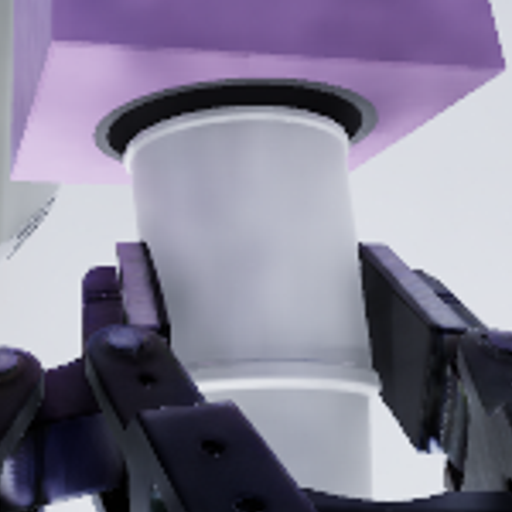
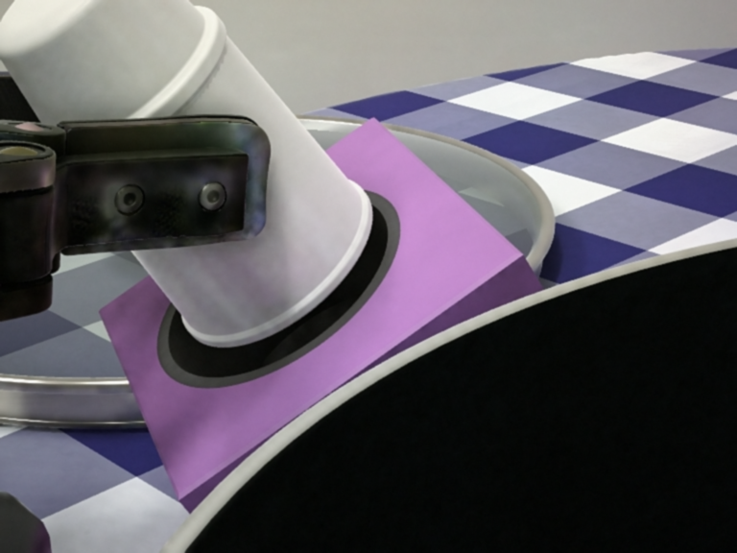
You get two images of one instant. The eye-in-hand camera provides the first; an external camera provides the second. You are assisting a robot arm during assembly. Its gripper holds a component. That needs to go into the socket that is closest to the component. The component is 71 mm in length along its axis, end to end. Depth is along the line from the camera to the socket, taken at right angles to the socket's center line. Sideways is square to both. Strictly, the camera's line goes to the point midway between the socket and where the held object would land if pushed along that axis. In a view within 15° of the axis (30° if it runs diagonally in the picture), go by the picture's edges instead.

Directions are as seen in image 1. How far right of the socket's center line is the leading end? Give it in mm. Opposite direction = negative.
0.2

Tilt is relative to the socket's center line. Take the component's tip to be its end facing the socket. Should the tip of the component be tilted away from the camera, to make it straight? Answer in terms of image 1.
No

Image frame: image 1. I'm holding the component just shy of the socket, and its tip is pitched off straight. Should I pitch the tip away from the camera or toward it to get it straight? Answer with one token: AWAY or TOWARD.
TOWARD

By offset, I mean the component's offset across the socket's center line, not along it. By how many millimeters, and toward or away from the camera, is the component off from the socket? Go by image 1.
3.0 mm away from the camera.

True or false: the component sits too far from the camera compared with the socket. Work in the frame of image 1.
True
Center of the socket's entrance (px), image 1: (231, 133)
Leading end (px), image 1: (233, 151)
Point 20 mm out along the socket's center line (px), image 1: (240, 227)
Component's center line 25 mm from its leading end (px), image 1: (246, 267)
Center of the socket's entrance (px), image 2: (275, 283)
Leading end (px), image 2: (277, 263)
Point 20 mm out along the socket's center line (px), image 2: (222, 209)
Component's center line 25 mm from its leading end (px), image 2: (204, 173)
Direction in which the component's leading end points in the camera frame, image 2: [0.52, 0.68, 0.51]
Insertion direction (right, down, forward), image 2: [0.48, 0.72, 0.50]
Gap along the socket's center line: 2.8 mm
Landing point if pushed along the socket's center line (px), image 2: (284, 273)
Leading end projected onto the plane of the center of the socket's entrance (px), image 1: (232, 138)

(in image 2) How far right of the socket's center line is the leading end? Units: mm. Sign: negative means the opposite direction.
2.7

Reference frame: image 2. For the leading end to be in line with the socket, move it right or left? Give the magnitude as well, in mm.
2.7 mm left

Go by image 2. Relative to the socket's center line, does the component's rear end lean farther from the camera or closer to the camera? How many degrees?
1° closer

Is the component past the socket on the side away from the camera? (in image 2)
Yes

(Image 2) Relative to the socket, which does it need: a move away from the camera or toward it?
toward
